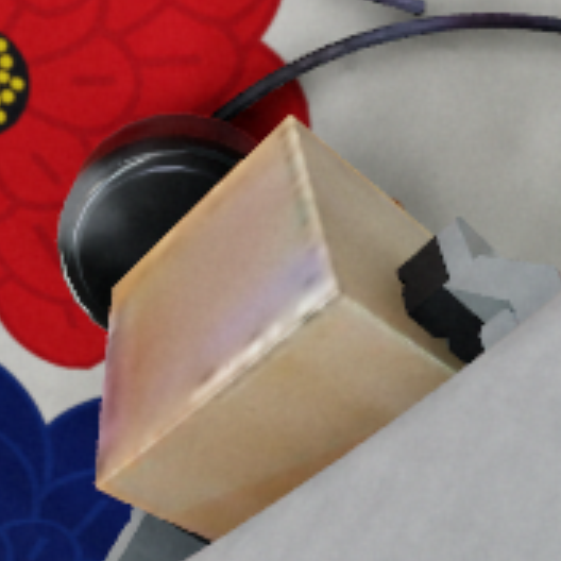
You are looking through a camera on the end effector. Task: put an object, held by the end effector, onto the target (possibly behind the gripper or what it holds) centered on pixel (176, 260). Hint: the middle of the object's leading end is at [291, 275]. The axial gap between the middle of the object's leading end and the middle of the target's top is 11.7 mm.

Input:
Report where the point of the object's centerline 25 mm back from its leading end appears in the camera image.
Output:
[306, 349]

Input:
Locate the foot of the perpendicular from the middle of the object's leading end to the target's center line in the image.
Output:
[173, 284]

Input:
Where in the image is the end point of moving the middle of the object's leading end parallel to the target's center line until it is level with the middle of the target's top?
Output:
[287, 252]

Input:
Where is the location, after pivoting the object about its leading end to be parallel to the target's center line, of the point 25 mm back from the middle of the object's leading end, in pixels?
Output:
[302, 335]

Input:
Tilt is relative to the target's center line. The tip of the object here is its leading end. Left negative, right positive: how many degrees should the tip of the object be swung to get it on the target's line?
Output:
2°

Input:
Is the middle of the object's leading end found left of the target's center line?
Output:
No

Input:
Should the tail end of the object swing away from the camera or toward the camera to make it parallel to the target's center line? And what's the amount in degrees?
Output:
8° toward

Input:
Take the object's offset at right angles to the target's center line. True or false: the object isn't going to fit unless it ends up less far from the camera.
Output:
False

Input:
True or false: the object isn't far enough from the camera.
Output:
True
